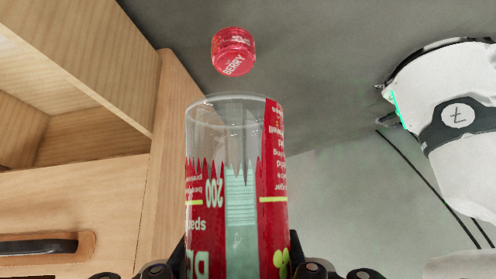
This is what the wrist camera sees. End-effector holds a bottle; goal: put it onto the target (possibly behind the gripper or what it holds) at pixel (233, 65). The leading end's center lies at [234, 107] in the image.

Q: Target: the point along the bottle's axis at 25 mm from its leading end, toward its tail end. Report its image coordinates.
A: [235, 150]

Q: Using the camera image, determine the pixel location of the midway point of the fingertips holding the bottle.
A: [241, 243]

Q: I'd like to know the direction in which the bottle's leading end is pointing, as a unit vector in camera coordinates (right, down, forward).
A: [-0.04, -0.97, 0.23]

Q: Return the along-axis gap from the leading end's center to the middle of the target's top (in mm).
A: 32.2

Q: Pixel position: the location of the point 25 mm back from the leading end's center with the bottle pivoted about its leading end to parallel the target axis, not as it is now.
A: [234, 147]

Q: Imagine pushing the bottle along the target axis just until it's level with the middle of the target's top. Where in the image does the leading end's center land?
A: [233, 62]

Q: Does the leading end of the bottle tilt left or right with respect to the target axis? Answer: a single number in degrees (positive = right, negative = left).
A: -0.7

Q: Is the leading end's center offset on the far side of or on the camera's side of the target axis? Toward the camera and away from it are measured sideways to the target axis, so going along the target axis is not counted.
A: camera's side

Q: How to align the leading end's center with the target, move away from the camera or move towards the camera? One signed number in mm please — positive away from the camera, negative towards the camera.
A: 2.5

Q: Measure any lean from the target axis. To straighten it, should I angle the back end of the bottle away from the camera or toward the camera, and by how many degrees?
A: Toward the camera, 11.1 degrees

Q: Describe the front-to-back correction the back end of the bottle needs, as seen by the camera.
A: Leaning toward the camera
